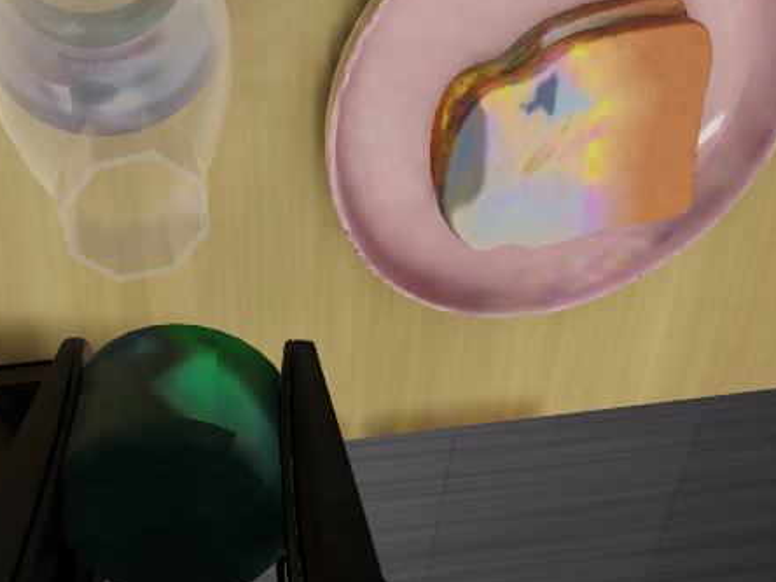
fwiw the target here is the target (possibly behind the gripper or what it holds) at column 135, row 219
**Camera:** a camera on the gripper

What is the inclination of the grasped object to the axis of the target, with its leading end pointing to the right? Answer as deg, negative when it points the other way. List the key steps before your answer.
Leading end at [181, 415]
10 mm back along its center line: [177, 470]
If it were straight, that would be at [192, 472]
The difference has a component of 14.3 px to the left
At about 7.59 px/mm, that's 14.3 / 7.59 = 1.9 mm
Its back end leans asin(1.9 / 10) = 11° that way, so its leading end points to the right
=> 11
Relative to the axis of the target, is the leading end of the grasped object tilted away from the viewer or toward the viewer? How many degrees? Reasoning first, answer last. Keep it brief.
If it were straight, the grasped object would be seen about 46° from end-on
It's seen about 43° from end-on
Its back end leans 46 - 43 = 3° toward the viewer, so its leading end points away from the viewer
=> 3 degrees away
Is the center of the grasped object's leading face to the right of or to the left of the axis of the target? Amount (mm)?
1.9 mm right
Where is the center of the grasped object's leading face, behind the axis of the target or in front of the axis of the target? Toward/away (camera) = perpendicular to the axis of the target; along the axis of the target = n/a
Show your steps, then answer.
Leading end at [181, 415], target at [135, 219]
Gap along the axis ≈ 25.5 mm
Pushed straight on, it lands at [161, 303]
Its miss has a component of 87.4 px away from the viewer
Scale that way ≈ 4.98 px/mm
Offset = 87.4 / 4.98 = 17.6 mm
=> Behind
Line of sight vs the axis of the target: 33 degrees
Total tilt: 12 degrees
